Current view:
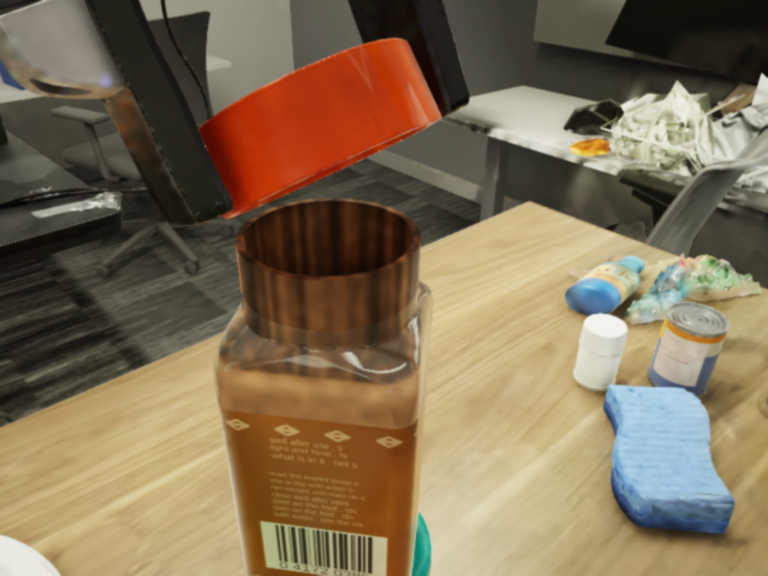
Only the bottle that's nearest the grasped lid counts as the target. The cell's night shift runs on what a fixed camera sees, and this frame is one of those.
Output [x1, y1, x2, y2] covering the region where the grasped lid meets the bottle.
[80, 0, 490, 410]
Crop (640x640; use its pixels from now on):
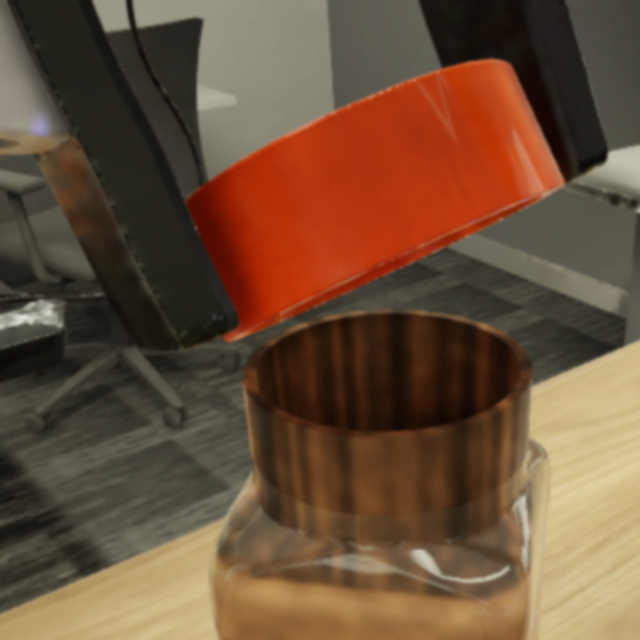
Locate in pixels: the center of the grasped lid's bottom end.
(395, 264)
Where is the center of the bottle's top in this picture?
(387, 366)
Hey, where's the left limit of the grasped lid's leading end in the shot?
(228, 342)
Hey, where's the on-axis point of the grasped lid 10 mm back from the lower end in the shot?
(359, 187)
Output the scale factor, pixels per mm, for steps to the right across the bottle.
7.7
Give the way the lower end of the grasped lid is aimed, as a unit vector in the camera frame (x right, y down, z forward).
[0.42, 0.89, 0.17]
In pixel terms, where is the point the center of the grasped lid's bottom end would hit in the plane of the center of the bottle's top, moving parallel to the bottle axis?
(399, 372)
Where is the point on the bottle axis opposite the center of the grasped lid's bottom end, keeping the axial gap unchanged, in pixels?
(383, 259)
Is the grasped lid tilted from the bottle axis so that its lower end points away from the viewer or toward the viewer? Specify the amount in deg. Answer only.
23 degrees toward
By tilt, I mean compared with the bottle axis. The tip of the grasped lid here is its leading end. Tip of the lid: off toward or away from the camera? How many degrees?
Toward, 23°
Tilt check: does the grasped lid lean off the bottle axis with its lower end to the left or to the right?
Right
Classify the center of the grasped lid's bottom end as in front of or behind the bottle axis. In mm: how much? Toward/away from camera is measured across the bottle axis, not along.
2 mm in front
